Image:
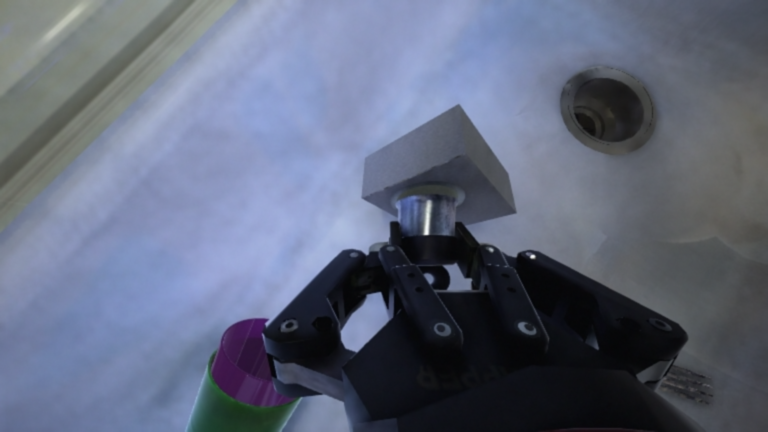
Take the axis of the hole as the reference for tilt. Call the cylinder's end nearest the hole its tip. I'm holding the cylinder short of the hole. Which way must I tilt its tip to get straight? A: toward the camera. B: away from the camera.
B
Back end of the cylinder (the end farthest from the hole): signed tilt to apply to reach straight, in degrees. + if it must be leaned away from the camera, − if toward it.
-11.3°
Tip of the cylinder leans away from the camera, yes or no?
No
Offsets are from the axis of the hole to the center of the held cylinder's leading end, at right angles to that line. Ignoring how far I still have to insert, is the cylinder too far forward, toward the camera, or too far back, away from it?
It's too far forward.
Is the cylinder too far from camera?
No
